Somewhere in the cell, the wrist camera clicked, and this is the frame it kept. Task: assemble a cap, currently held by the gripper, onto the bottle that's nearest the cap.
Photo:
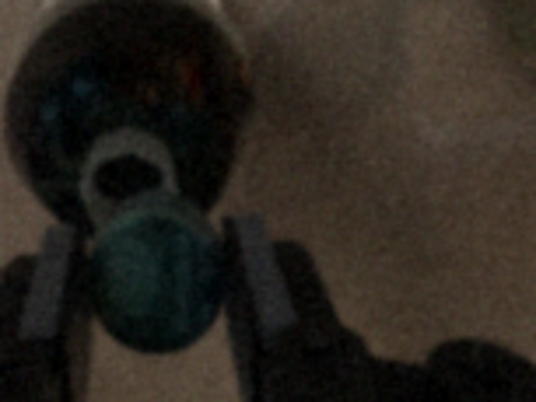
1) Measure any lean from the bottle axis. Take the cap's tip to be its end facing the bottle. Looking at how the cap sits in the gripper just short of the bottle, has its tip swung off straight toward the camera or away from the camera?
Its tip has swung 12° away from the camera.
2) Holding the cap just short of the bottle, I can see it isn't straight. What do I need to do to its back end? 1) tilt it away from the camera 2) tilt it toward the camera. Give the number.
1
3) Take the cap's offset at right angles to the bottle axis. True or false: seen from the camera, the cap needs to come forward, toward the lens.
True
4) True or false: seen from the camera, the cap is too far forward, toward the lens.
False
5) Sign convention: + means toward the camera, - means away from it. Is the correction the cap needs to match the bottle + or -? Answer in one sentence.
The correction is +.
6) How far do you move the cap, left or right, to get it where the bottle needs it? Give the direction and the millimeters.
5 mm left
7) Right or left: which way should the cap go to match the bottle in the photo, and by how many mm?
Left, 5 mm
